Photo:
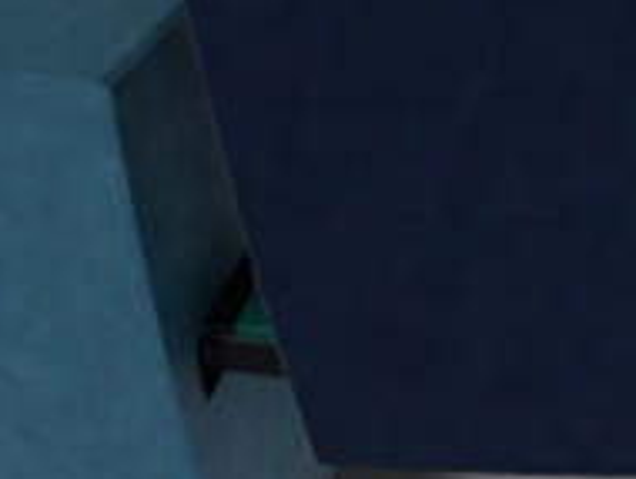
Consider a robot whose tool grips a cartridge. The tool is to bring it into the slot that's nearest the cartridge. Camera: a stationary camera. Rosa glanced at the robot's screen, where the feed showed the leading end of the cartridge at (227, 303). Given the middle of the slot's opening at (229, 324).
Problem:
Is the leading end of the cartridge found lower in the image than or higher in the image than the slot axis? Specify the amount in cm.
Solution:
Higher, 0.15 cm

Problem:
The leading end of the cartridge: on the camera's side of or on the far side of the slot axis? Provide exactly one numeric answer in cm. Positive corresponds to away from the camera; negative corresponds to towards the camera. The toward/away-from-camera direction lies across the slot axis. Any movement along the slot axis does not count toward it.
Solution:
-0.18

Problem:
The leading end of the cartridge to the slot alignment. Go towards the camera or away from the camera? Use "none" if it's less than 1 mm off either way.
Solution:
Away
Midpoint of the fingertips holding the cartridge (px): (535, 346)
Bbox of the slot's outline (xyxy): [195, 255, 259, 401]

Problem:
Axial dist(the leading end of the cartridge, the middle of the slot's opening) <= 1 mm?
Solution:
Yes
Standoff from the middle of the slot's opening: 0.03 cm
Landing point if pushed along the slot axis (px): (223, 302)
